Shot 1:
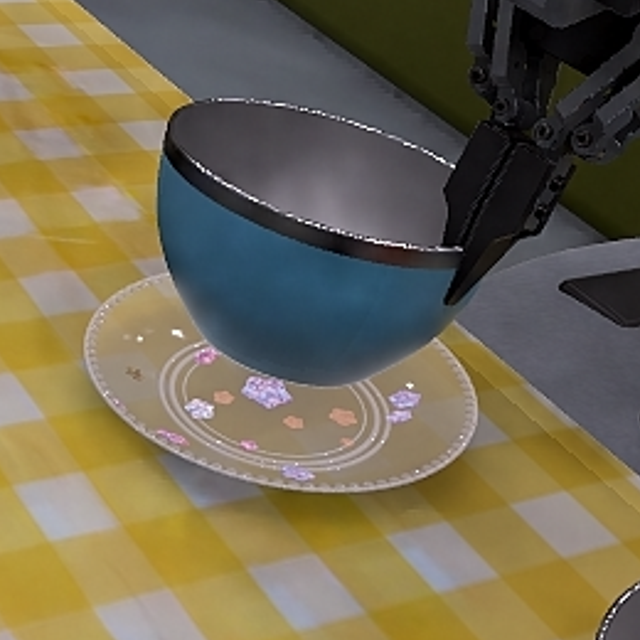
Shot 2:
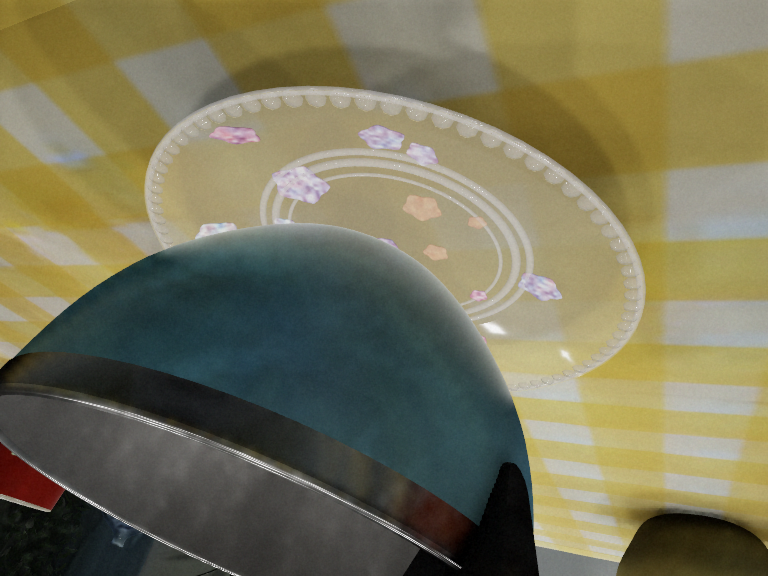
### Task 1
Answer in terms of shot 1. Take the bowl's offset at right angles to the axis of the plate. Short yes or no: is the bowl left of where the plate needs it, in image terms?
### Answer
Yes
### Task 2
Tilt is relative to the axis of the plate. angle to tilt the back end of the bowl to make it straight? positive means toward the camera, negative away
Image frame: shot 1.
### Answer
+6°
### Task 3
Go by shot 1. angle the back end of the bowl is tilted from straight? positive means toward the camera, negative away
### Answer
-6°
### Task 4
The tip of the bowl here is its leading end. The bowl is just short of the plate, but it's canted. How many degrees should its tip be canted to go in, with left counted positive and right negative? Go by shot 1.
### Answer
-5°
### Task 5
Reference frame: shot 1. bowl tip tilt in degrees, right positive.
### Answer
-5
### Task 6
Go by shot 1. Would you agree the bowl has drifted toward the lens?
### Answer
No
